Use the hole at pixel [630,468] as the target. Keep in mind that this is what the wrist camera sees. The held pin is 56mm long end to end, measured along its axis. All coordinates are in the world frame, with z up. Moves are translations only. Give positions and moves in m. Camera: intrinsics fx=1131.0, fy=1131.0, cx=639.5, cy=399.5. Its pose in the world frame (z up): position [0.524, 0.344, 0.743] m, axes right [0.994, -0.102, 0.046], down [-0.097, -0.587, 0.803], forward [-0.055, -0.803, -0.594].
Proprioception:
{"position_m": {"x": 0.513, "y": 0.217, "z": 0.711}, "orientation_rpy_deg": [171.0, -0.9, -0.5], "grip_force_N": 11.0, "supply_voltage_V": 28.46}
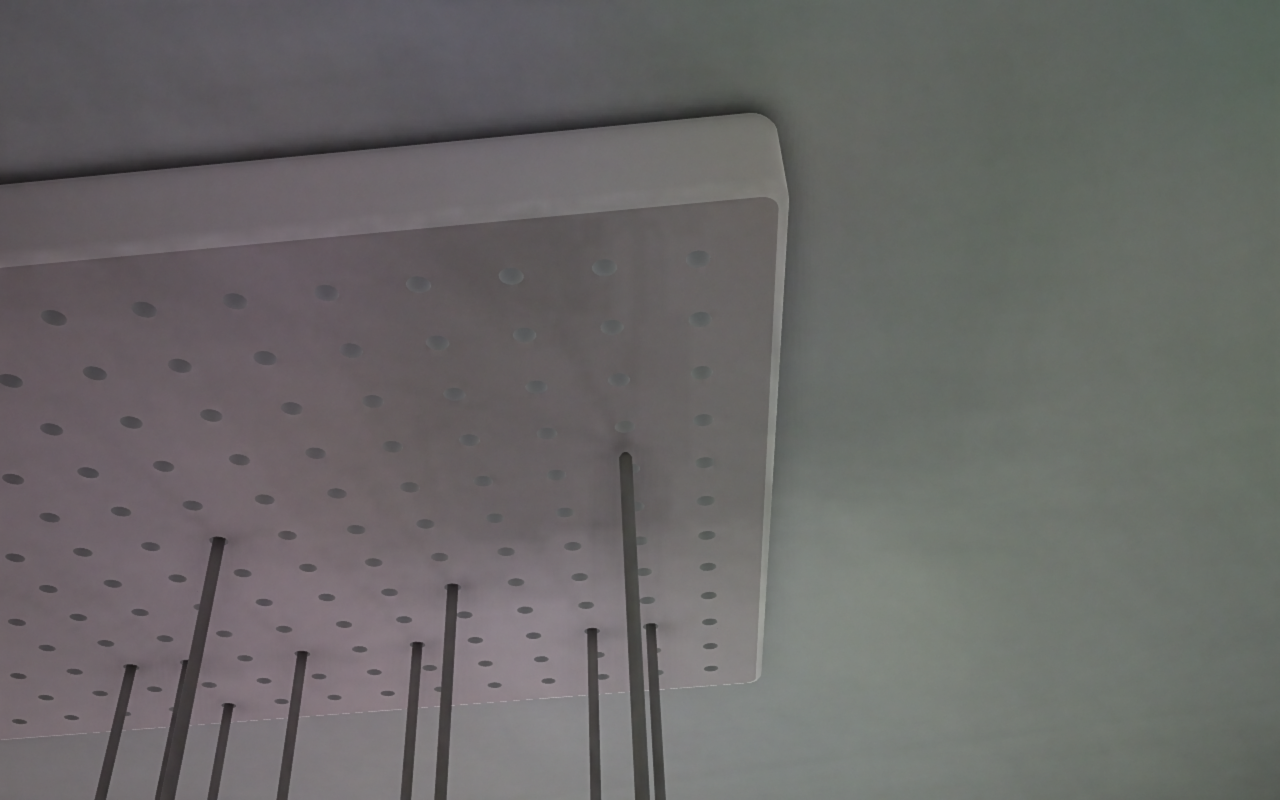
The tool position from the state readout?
{"x": 0.513, "y": 0.217, "z": 0.711}
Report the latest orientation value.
[171.0, -0.9, -0.5]
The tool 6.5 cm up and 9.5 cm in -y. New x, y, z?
{"x": 0.513, "y": 0.122, "z": 0.776}
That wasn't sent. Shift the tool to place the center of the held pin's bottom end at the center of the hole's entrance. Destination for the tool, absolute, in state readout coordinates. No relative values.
{"x": 0.513, "y": 0.212, "z": 0.710}
